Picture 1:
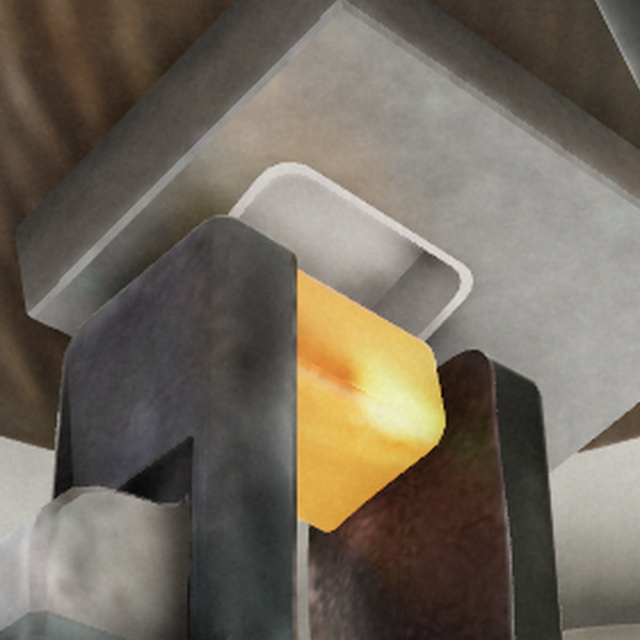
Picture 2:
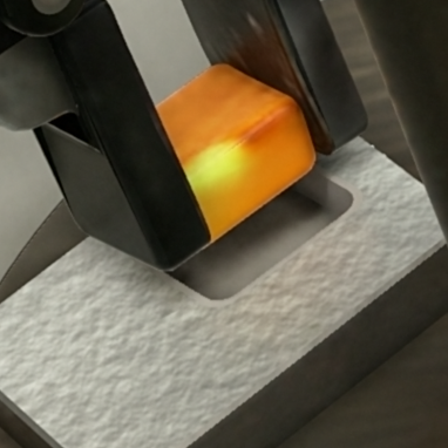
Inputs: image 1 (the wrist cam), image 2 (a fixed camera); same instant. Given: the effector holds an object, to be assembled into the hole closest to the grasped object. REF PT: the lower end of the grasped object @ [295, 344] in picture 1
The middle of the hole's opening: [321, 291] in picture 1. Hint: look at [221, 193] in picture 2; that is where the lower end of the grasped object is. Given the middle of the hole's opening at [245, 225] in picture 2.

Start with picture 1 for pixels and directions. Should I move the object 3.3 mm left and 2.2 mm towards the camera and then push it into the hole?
Not yet. That move goes the wrong way. Swing the object's rear end 3° right, pivoting on its leading end. Move the object 3.3 mm right and 2.2 mm towards the camera. Then push it straight in.
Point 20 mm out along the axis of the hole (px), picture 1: [375, 470]
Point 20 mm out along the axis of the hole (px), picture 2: [199, 115]
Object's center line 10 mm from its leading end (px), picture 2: [196, 137]
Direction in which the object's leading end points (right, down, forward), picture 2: [0.30, 0.69, 0.66]
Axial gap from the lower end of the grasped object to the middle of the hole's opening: 2.9 mm
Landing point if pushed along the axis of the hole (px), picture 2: [228, 209]
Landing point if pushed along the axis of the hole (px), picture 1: [289, 319]
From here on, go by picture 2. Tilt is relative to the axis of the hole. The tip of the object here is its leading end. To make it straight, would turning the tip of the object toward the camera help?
No
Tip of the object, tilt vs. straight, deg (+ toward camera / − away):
3°
